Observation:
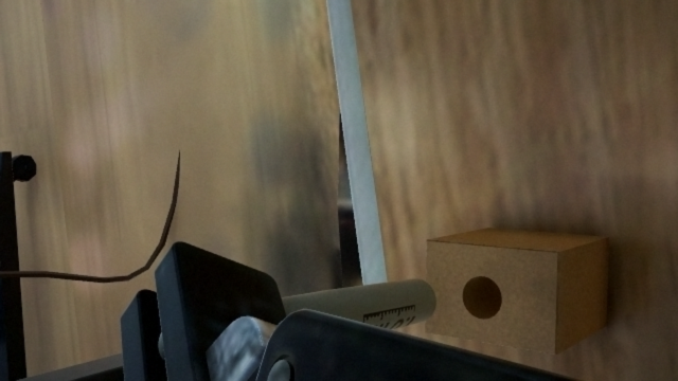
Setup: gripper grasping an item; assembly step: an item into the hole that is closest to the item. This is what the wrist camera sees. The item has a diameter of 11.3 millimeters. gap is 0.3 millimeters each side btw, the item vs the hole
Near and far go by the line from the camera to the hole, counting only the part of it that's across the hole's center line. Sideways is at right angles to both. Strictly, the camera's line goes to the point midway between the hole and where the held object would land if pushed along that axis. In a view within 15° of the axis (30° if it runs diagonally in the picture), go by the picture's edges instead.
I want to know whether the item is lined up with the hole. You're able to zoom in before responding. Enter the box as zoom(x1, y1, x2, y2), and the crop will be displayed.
zoom(270, 141, 510, 381)
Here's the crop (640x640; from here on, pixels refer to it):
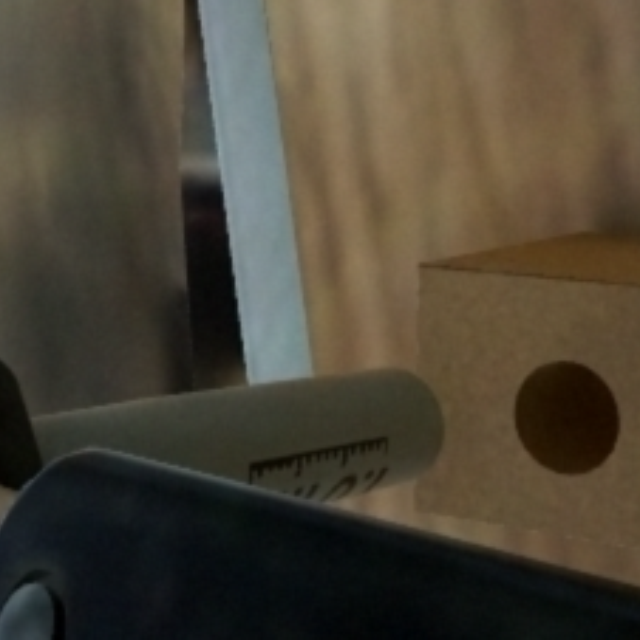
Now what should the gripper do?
Tilt the item's back end 3 degrees down in the image and 5 degrees farther from the camera, pivoting on its leading end. Shift the item 0.005 m down in the image and 0.002 m closer to the camera. Then push it straight in.
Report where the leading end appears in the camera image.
(391, 425)
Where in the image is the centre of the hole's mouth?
(566, 417)
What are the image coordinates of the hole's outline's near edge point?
(616, 401)
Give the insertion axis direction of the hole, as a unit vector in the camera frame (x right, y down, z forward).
[0.58, -0.05, 0.81]
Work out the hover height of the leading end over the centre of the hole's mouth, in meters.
0.030
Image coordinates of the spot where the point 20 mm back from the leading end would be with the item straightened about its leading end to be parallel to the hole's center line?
(275, 461)
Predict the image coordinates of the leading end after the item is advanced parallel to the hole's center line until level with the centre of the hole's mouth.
(534, 381)
